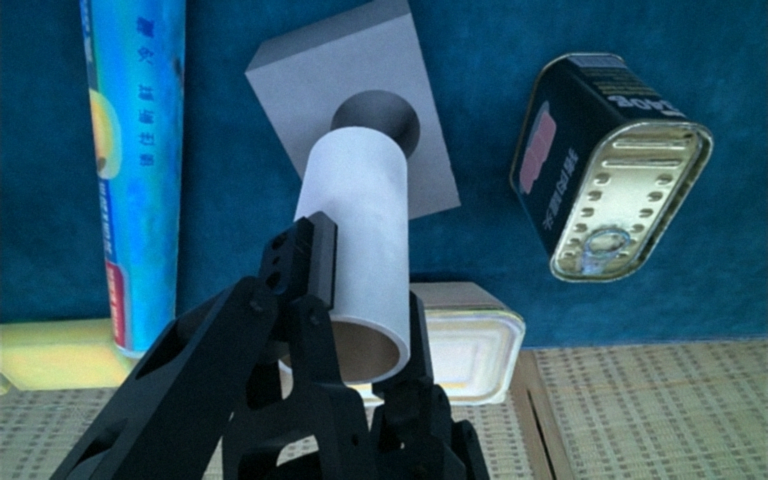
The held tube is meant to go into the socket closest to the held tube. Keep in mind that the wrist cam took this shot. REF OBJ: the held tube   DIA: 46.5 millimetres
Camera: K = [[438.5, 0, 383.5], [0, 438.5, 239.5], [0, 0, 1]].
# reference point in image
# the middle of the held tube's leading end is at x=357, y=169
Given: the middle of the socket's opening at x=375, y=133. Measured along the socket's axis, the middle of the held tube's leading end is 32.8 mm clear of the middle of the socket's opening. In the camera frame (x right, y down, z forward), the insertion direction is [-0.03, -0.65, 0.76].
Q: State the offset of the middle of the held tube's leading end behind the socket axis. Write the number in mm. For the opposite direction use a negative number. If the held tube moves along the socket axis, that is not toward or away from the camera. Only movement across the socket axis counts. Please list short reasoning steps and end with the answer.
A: Leading end at x=357, y=169, socket at x=375, y=133
Gap along the axis ≈ 32.8 mm
Pushed straight in, it lands at x=358, y=136
Its miss has a component of 3.0 px away from the viewer
Scale that way ≈ 1.73 px/mm
Offset = 3.0 / 1.73 = 1.7 mm
=> 1.7

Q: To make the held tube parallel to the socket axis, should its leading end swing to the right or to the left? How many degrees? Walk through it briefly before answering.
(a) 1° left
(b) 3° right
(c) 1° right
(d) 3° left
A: Leading end at x=357, y=169
50 mm back along its center line: x=349, y=247
If it were straight, that would be at x=356, y=237
The difference has a component of 7.4 px to the left
At about 2.57 px/mm, that's 7.4 / 2.57 = 2.9 mm
Its back end leans asin(2.9 / 50) = 3° that way, so its leading end points to the right
=> d

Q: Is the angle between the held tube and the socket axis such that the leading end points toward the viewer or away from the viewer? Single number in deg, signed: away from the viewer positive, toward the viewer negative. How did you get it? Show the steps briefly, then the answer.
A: If it were straight, the held tube would be seen about 31° from end-on
It's seen about 38° from end-on
Its back end leans 38 - 31 = 7° away from the viewer, so its leading end points toward the viewer
=> -7

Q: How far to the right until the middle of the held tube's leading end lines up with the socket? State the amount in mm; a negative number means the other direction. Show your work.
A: Leading end at x=357, y=169, socket at x=375, y=133
Gap along the axis ≈ 32.8 mm
Pushed straight in, it lands at x=358, y=136
Its miss has a component of 17.1 px to the left
Scale that way ≈ 1.89 px/mm
Offset = 17.1 / 1.89 = 9.0 mm
=> 9.0

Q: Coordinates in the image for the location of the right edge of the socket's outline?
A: x=420, y=133

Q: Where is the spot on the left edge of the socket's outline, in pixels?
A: x=330, y=133

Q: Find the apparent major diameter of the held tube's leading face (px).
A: 99 px

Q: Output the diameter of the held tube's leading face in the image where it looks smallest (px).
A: 78 px

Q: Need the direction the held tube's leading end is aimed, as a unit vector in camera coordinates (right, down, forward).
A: [0.03, -0.73, 0.68]

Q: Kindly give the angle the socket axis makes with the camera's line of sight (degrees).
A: 27°

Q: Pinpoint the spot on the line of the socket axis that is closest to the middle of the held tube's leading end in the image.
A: x=376, y=165
